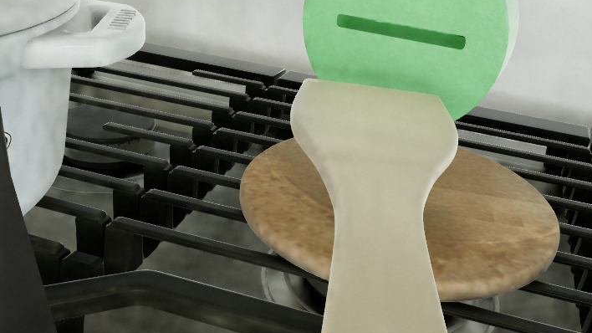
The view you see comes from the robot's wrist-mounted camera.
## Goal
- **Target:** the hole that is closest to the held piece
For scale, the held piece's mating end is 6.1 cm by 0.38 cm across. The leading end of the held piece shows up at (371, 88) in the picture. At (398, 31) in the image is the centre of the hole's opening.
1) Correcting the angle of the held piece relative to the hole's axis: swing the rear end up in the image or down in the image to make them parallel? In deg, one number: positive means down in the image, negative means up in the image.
2
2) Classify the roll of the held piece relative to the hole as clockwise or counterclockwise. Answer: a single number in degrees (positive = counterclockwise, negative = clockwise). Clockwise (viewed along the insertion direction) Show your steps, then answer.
Across its leading end, its midline runs from (309, 80) to (433, 96)
Matched to the hole, that would run from (309, 81) to (433, 95)
So it's rolled about 1° clockwise
Answer: -1
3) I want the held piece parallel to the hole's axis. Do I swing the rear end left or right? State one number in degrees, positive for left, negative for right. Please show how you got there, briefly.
Leading end at (371, 88)
50 mm back along its center line: (373, 122)
If it were straight, that would be at (326, 123)
The difference has a component of 43.9 px right
At about 2.54 px/mm, that's 43.9 / 2.54 = 17.3 mm
Its rear end leans asin(17.3 / 50) = 20° that way, so its leading end points left
Answer: 20
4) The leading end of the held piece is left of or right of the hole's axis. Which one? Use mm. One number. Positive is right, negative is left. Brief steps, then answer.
Leading end at (371, 88), hole at (398, 31)
Gap along the axis ≈ 32.5 mm
Pushed straight in, it lands at (394, 71)
Its miss has a component of 3.1 px left
Scale that way ≈ 2.02 px/mm
Offset = 3.1 / 2.02 = 1.5 mm
Answer: -1.5
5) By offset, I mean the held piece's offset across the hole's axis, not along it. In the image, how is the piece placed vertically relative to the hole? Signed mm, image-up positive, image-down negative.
-19.5 mm
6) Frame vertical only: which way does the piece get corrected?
Toward the top
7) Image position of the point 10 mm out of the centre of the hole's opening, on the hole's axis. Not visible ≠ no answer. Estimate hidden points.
(392, 35)
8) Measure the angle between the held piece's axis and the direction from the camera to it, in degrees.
14°
